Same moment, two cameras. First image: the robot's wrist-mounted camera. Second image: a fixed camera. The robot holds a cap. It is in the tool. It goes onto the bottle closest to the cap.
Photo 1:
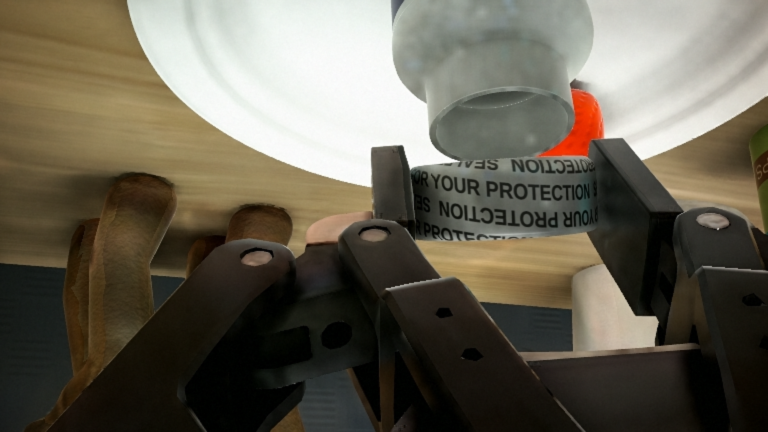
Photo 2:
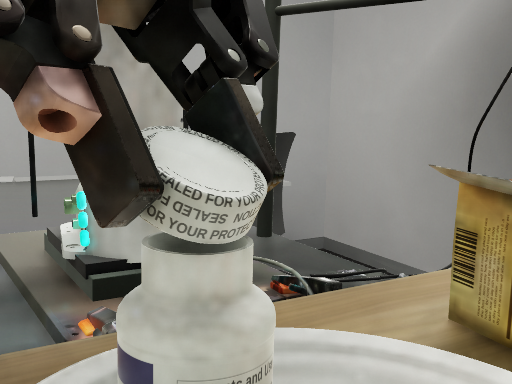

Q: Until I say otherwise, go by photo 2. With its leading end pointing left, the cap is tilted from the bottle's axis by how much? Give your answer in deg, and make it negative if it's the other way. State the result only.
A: 20
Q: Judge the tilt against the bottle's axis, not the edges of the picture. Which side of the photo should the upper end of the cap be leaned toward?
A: The left.
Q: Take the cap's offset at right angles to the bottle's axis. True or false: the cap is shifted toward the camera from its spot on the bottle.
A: False
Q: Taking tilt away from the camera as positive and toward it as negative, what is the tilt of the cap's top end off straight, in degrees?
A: -20°
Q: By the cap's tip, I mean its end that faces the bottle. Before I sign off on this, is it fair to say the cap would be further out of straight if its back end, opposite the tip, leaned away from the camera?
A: No
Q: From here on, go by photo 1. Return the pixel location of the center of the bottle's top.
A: (501, 129)
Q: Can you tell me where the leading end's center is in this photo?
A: (498, 162)
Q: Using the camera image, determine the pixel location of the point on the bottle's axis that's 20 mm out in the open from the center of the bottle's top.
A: (511, 210)
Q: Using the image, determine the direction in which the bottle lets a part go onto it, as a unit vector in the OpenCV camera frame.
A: [-0.04, -0.90, 0.44]
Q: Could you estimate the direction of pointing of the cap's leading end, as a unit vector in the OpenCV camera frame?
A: [-0.06, -1.00, -0.03]
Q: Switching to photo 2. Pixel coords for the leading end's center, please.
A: (184, 204)
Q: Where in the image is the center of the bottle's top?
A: (197, 239)
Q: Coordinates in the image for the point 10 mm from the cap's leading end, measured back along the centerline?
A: (196, 175)
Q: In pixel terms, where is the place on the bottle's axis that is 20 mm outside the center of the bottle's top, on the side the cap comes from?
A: (198, 171)
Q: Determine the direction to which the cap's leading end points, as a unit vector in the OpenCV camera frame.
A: [-0.39, 0.82, 0.41]
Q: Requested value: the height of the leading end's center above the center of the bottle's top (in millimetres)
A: 10 mm
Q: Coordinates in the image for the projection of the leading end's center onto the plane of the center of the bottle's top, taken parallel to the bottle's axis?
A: (184, 239)
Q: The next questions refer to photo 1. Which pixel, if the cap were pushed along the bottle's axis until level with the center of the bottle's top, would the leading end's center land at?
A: (493, 121)
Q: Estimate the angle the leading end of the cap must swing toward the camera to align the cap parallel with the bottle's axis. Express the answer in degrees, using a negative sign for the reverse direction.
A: -27
